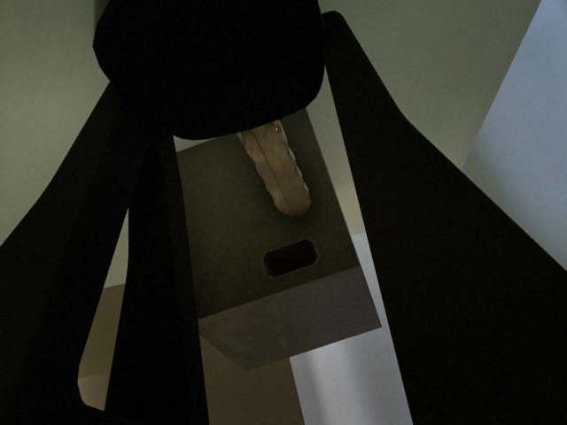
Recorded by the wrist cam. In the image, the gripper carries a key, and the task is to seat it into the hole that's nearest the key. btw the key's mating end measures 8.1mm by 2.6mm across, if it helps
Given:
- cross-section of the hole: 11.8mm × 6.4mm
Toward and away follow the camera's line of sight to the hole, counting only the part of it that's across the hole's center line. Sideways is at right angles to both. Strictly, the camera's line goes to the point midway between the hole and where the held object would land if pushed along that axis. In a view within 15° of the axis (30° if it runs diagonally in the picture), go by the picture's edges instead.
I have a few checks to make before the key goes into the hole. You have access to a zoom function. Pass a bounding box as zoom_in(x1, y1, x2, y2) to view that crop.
zoom_in(220, 100, 430, 310)
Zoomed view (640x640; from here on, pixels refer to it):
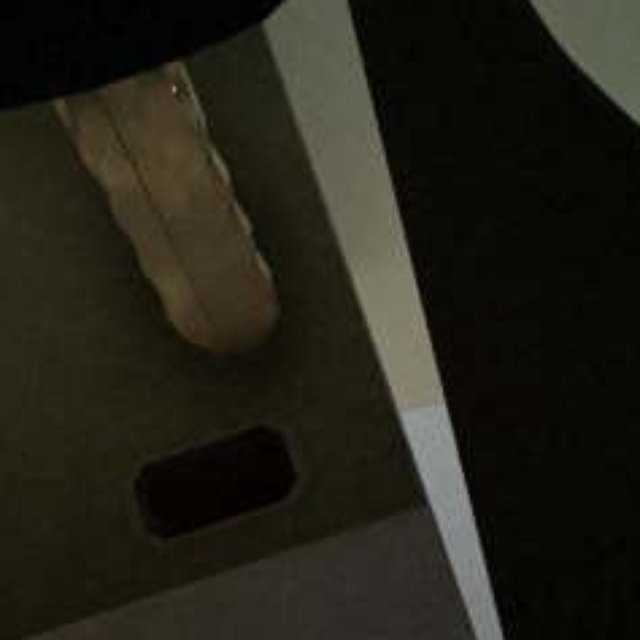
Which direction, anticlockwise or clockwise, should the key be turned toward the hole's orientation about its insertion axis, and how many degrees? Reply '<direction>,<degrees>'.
anticlockwise,4
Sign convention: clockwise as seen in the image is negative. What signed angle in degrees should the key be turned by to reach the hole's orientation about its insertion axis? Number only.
4
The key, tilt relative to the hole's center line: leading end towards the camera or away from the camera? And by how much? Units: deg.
Towards, 2°
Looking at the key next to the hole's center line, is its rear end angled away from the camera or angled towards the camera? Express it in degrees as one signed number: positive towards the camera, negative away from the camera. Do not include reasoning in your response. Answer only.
-2
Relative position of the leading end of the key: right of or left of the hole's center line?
Right
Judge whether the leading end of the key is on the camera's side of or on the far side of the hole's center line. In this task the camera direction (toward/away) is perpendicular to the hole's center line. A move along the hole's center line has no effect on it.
Far side
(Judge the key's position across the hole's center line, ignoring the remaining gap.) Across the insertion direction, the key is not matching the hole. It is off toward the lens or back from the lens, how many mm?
Back from the lens, 8.5 mm.
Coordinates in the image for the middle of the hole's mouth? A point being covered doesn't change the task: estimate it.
(214, 482)
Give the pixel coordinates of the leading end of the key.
(241, 342)
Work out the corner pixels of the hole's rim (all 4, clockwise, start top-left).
(129, 470), (278, 419), (301, 494), (149, 545)
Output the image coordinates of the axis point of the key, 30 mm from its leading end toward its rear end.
(135, 116)
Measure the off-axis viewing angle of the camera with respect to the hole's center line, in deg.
26°
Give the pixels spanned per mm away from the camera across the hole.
12.2
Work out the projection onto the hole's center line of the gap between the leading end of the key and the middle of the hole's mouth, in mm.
1.8 mm
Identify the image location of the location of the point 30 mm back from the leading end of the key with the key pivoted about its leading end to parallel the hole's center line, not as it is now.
(140, 129)
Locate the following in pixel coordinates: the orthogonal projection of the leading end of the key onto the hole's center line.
(208, 473)
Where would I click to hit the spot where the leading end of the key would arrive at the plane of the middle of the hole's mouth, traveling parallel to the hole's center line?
(246, 352)
